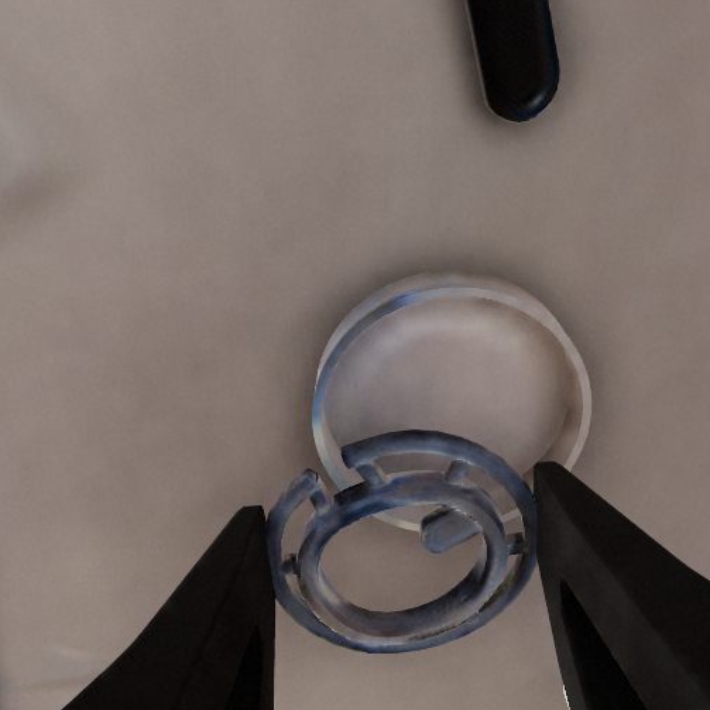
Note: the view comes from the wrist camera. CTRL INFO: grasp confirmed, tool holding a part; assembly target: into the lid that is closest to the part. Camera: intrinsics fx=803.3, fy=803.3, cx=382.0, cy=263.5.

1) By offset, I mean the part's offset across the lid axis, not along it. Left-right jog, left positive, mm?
-11 mm

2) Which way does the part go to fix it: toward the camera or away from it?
Toward the camera, 2 mm.

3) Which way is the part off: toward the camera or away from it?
Away from the camera, 2 mm.

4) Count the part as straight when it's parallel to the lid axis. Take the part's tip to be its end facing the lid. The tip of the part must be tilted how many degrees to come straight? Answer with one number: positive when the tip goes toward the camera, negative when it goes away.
-6.5°

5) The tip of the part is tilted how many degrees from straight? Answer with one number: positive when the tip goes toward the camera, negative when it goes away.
+6.5°

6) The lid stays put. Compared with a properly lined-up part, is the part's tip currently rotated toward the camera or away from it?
The tip is rotated 6.5° toward the camera.
